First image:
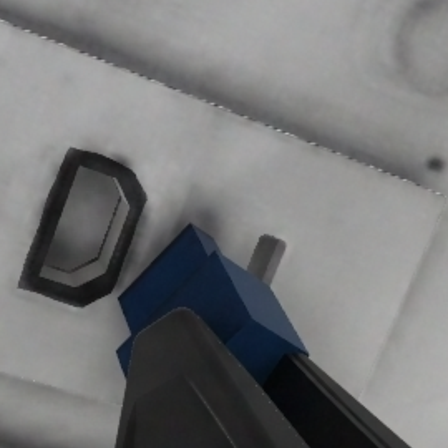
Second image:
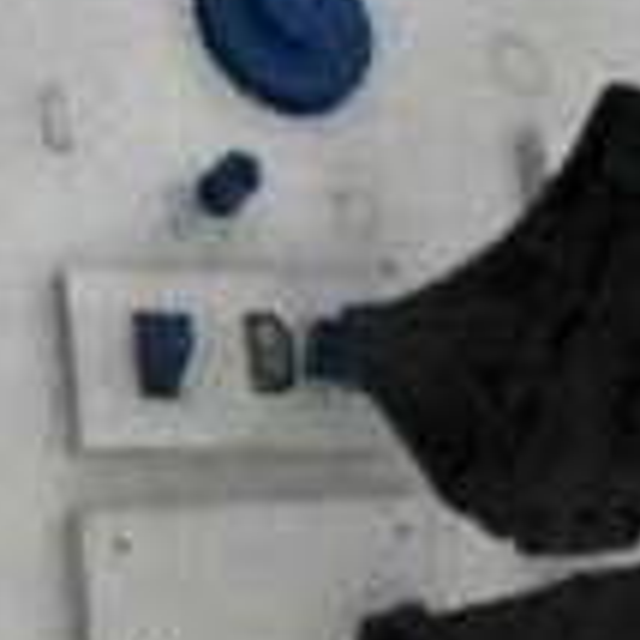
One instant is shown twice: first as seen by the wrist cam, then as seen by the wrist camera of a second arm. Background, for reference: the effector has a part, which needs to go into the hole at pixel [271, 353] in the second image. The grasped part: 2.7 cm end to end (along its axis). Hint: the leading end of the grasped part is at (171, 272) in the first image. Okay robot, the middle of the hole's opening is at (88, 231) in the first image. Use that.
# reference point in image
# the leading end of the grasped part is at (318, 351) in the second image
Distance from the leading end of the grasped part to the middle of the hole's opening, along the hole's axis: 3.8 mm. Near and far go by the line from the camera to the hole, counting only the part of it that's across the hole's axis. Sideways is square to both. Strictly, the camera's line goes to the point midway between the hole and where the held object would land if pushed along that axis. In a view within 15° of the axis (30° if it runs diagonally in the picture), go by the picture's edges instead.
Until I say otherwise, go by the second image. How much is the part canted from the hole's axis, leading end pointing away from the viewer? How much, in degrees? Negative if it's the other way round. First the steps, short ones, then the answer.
Leading end at (318, 351)
10 mm back along its center line: (343, 350)
If it were straight, that would be at (336, 338)
The difference has a component of 1.3 px away from the viewer
At about 2.86 px/mm, that's 1.3 / 2.86 = 0.5 mm
Its back end leans asin(0.5 / 10) = 3° that way, so its leading end points toward the viewer
Answer: -3
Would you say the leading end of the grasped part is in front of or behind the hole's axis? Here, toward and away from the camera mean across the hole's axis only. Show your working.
The second image: leading end at (318, 351), hole at (271, 353)
The first image: leading end at (171, 272), hole at (88, 231)
Let g be the gap along the axis, d the offset away from the second image's camera, and s the offset downward in the second image
s ≈ 7.3 mm
In the second image it looks 11.3 mm out along the axis: 0.6 g + 0.8 d - 0.01 s = 11.3
In the first image it looks 8.0 mm across the axis (right is positive): 0.94 d - 0.35 s = 8.0
Solving: g = 4.0 mm, d = 11.2 mm
Answer: behind
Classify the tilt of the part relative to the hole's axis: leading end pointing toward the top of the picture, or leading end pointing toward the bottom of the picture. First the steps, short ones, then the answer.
Leading end at (318, 351)
10 mm back along its center line: (343, 350)
If it were straight, that would be at (336, 338)
The difference has a component of 13.0 px toward the bottom of the picture
At about 3.61 px/mm, that's 13.0 / 3.61 = 3.6 mm
Its back end leans asin(3.6 / 10) = 21° that way, so its leading end points toward the top of the picture
Answer: up
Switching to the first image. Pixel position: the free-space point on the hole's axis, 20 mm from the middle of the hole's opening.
(107, 265)
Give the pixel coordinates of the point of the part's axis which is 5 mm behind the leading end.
(180, 292)
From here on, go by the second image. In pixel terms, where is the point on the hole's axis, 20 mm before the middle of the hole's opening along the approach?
(307, 326)
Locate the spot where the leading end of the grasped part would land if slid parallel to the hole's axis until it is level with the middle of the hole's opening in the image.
(311, 356)
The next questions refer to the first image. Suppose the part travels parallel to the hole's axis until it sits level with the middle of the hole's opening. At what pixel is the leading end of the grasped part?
(166, 265)
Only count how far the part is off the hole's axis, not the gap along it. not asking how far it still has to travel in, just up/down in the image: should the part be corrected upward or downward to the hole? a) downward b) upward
b
